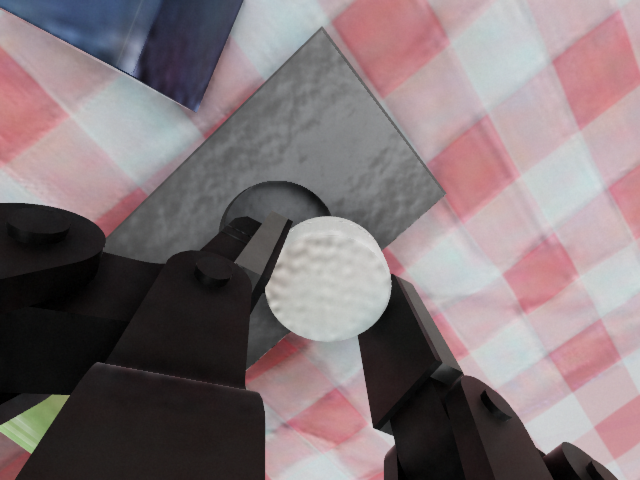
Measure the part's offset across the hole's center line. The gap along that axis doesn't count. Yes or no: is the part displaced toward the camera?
No
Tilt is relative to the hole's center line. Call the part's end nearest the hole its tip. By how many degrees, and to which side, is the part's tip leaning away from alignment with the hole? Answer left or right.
8 degrees, right
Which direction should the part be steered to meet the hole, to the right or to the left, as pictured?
It should be steered to the left.
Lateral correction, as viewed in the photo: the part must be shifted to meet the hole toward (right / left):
Left
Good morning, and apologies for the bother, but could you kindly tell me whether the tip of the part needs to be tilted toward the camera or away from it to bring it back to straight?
Away
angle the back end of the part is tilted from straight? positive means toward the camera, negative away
-6°
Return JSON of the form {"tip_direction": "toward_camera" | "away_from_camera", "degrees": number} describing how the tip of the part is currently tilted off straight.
{"tip_direction": "toward_camera", "degrees": 6}
